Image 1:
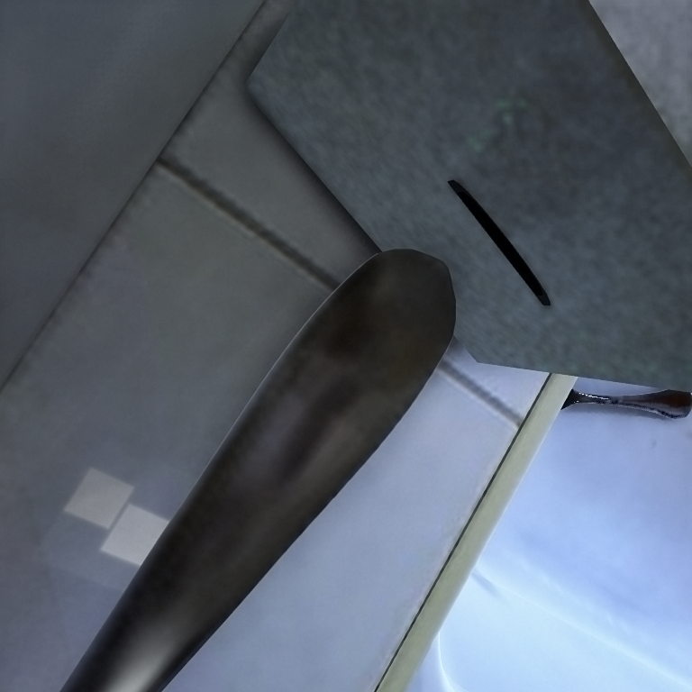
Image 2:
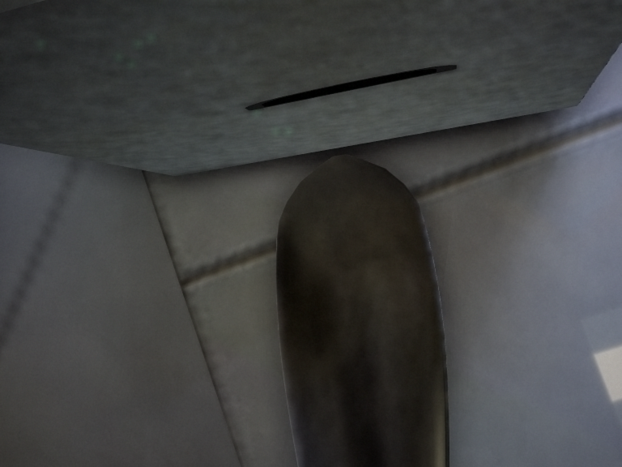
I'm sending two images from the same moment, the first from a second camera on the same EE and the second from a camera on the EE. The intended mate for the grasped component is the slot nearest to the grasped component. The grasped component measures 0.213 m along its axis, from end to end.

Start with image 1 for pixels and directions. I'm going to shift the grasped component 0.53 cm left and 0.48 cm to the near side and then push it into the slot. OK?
Not yet. That move goes the wrong way. Swing the grasped component's tail end 4° left and 7° to the far side, pivoting on its leading end. Shift the grasped component 0.53 cm right and 0.48 cm to the near side. Then slide it straight in.
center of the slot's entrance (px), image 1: [504, 245]
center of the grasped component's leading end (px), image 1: [442, 264]
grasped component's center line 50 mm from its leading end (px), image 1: [240, 519]
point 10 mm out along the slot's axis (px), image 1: [464, 289]
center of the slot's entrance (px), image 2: [344, 87]
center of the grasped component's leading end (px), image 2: [338, 156]
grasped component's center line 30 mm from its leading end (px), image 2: [364, 389]
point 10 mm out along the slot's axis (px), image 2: [355, 169]
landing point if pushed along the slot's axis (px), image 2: [332, 103]
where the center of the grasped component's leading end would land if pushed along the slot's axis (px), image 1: [469, 234]
